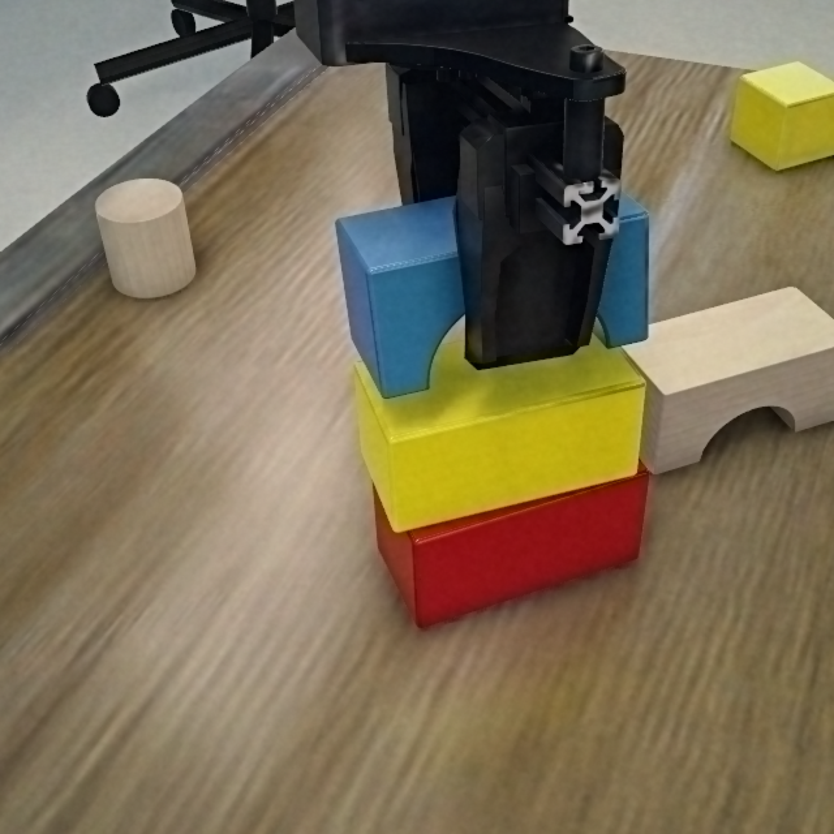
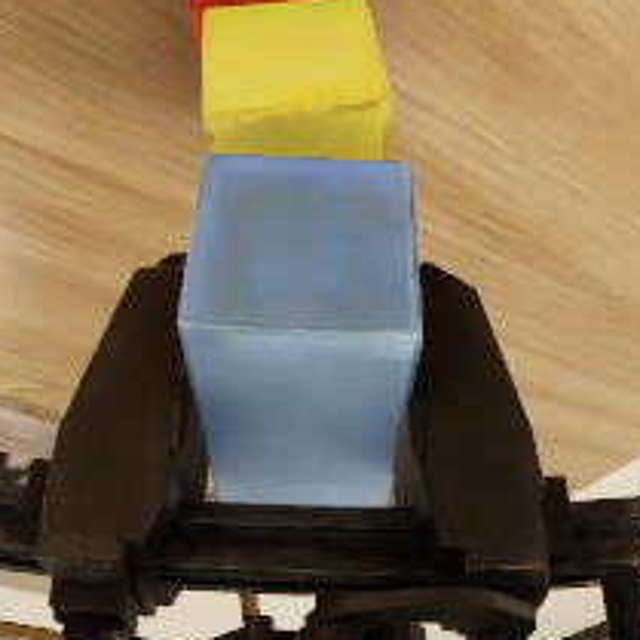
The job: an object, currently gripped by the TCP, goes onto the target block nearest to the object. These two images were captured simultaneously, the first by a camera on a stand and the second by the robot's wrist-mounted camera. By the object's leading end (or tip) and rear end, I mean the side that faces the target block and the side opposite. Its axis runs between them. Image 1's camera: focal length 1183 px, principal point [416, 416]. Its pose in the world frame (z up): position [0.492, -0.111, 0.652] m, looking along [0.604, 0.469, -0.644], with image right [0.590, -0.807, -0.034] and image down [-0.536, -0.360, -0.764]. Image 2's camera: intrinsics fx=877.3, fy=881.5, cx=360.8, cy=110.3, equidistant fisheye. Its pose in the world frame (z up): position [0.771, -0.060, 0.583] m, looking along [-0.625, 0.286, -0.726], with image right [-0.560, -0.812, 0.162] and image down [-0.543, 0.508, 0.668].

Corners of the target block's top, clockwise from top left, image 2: [199, 116], [395, 100], [375, 325], [228, 341]
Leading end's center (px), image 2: [307, 279]
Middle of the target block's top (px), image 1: [497, 370]
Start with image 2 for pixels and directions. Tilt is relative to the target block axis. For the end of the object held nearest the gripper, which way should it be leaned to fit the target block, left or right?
right
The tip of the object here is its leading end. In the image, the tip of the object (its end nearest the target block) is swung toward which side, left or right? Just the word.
right
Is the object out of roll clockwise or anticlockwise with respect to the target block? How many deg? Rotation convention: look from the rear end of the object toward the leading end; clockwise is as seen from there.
1° clockwise
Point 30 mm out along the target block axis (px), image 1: [499, 258]
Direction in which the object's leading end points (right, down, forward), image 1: [0.10, 0.85, 0.52]
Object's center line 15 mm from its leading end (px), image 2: [303, 356]
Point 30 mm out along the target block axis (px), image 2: [323, 387]
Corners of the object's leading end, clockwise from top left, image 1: [350, 338], [597, 285], [652, 340], [382, 401]
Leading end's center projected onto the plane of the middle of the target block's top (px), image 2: [301, 239]
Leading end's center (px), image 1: [497, 339]
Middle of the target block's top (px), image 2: [300, 238]
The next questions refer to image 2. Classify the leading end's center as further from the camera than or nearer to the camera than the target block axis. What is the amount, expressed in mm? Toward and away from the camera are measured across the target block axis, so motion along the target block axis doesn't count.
0.2 mm further
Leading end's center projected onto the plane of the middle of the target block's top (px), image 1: [497, 371]
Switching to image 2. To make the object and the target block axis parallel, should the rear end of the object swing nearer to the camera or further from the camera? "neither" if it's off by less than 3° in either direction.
neither
